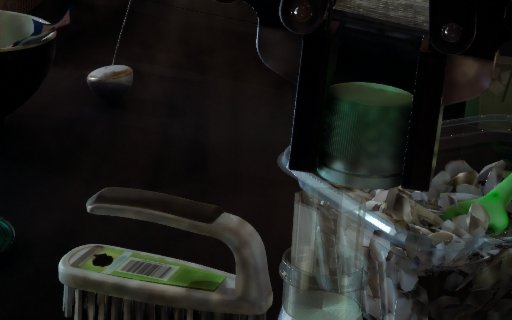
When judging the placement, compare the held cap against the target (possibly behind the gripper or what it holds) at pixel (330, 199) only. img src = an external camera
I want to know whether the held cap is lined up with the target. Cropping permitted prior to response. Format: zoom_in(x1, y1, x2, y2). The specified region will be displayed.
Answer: zoom_in(240, 70, 480, 310)
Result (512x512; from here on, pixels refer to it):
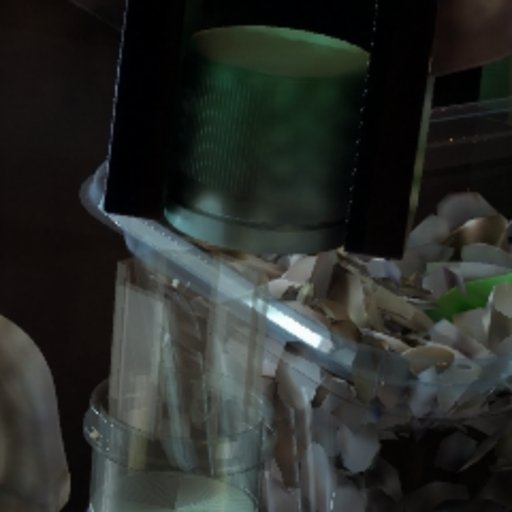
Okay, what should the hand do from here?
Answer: Move the held cap 8.1 mm left. Then push it straight on.
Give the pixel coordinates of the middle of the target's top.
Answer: (192, 277)
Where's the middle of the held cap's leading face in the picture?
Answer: (260, 221)
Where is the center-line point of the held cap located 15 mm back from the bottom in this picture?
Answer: (273, 109)
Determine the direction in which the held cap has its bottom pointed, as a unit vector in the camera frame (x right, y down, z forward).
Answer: [-0.08, 0.94, 0.32]
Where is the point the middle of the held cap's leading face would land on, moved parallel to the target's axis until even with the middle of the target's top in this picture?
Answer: (255, 277)
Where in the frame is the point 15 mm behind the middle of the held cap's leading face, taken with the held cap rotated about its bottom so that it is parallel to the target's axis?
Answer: (270, 109)
